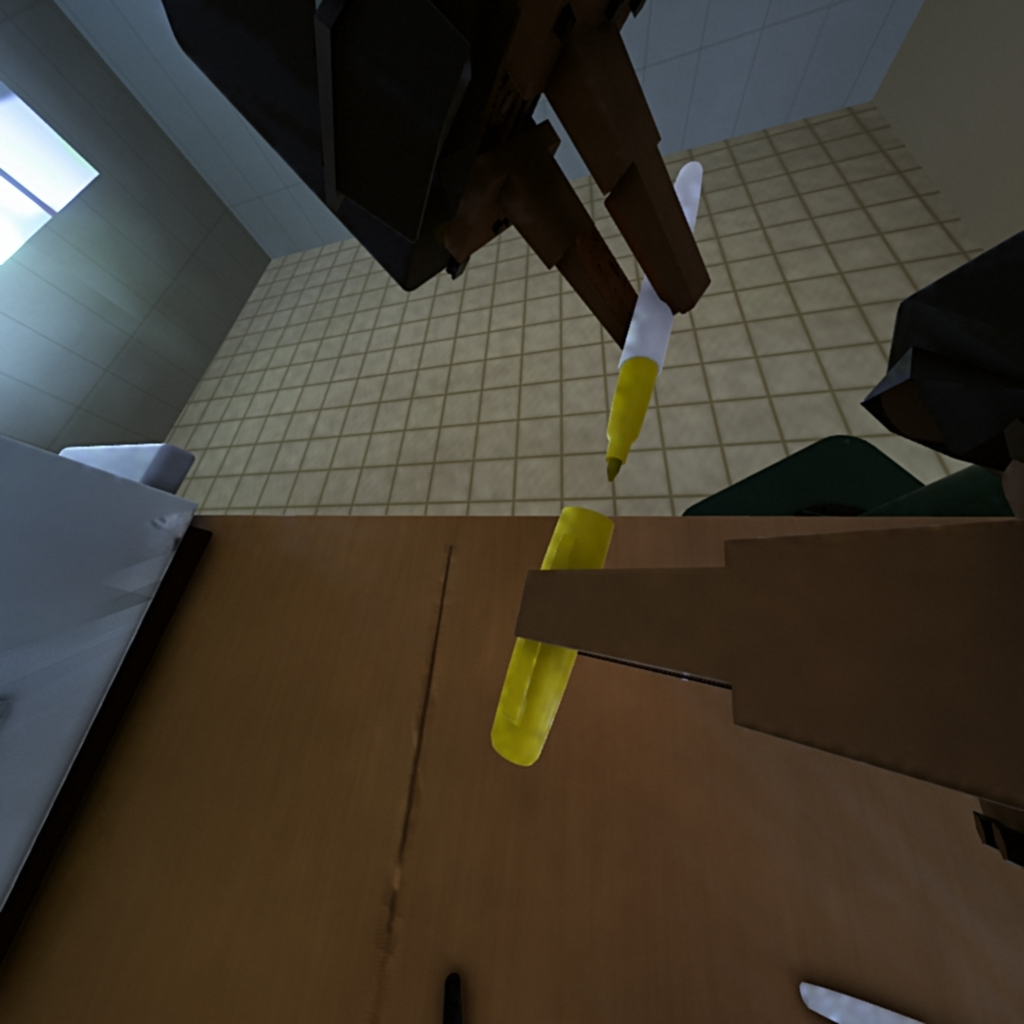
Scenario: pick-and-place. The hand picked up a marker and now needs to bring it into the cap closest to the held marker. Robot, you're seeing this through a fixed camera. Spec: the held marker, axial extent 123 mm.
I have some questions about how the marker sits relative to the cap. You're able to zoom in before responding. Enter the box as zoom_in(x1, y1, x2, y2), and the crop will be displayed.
zoom_in(520, 380, 690, 550)
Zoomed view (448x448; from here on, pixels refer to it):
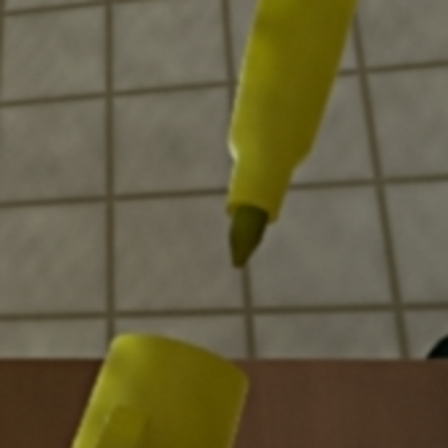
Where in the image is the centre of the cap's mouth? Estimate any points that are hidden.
(177, 364)
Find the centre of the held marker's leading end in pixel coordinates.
(237, 266)
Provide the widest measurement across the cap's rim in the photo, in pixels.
125
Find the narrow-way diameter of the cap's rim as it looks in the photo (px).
39
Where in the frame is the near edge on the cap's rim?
(183, 344)
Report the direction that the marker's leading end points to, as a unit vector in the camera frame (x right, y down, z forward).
[-0.31, 0.92, -0.23]
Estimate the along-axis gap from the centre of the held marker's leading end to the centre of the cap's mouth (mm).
12
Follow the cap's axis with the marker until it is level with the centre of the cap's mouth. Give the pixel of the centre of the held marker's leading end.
(202, 378)
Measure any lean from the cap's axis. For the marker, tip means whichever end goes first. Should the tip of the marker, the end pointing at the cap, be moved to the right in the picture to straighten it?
No
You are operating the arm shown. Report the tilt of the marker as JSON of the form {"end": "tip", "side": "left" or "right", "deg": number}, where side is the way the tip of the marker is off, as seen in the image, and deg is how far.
{"end": "tip", "side": "right", "deg": 2}
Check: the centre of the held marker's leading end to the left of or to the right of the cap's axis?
right
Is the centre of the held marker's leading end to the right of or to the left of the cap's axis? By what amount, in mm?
3 mm right
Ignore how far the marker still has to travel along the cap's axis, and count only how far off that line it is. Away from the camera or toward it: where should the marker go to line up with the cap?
Toward it
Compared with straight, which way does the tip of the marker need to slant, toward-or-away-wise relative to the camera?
Toward the camera
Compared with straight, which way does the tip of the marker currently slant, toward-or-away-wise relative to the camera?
Away from the camera
